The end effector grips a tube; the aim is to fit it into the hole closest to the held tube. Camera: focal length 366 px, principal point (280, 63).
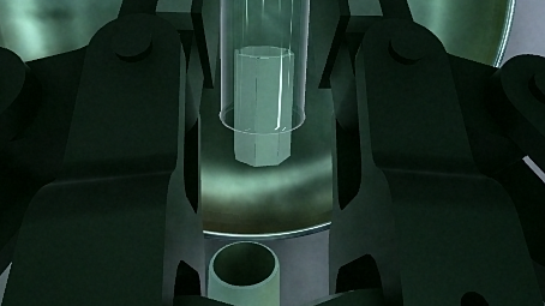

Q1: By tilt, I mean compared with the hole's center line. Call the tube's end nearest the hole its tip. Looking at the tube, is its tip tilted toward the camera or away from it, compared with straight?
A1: away

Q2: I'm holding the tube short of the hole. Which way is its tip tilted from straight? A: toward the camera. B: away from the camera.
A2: B

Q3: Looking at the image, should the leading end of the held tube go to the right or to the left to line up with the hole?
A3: Left

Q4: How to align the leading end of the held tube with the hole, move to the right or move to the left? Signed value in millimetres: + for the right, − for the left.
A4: -3.8

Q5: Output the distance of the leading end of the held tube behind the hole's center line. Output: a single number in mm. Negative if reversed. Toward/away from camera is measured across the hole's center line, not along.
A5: 3.0

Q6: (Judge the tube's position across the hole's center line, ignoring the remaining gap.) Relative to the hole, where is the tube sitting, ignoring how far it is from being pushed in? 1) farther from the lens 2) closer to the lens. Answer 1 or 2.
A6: 1
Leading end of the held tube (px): (261, 152)
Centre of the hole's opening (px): (244, 262)
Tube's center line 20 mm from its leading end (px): (263, 76)
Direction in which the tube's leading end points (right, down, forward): [-0.03, 0.97, 0.24]
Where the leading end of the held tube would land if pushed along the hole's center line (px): (259, 254)
